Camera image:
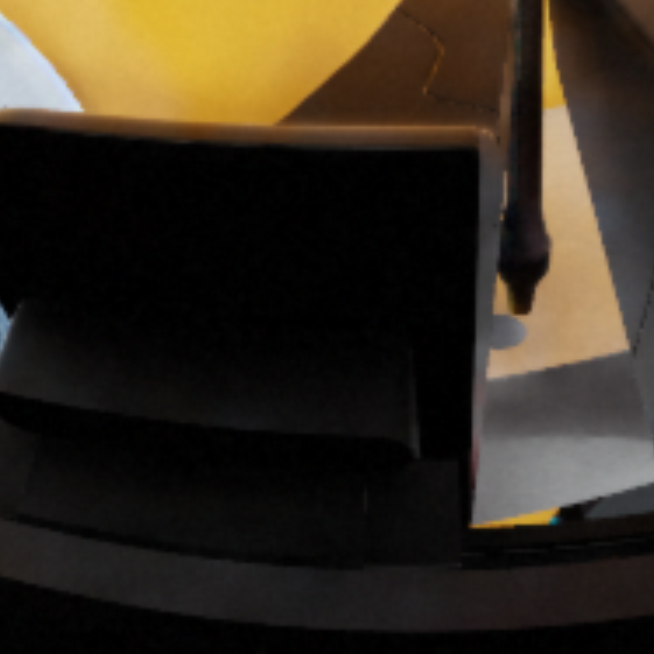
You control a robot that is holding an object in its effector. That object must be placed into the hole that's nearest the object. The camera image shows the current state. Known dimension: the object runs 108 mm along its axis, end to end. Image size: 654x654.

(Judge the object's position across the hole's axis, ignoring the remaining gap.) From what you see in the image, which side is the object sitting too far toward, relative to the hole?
The right
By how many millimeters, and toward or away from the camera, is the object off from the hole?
3.2 mm away from the camera.
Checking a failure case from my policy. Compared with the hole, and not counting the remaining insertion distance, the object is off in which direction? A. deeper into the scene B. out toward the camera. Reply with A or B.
A
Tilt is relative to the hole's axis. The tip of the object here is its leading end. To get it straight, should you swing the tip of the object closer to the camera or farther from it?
closer
